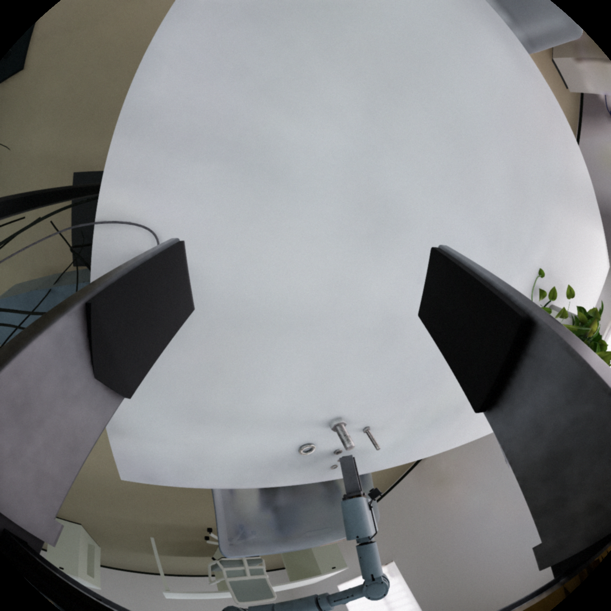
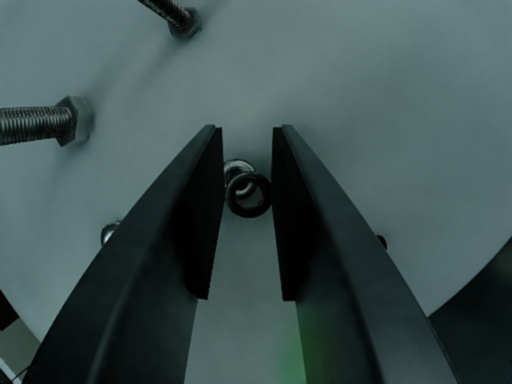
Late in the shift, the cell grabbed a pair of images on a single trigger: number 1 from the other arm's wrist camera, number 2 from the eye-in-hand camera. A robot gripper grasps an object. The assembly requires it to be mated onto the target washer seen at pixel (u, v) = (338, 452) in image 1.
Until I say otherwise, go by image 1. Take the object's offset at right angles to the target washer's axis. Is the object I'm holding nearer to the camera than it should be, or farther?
It's farther than it should be.

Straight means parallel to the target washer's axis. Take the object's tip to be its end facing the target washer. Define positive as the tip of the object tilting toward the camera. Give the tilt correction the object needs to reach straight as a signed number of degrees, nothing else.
-10

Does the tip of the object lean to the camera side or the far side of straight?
It leans to the camera side, by 10°.

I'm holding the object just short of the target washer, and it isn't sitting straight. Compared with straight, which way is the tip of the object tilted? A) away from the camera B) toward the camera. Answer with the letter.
B
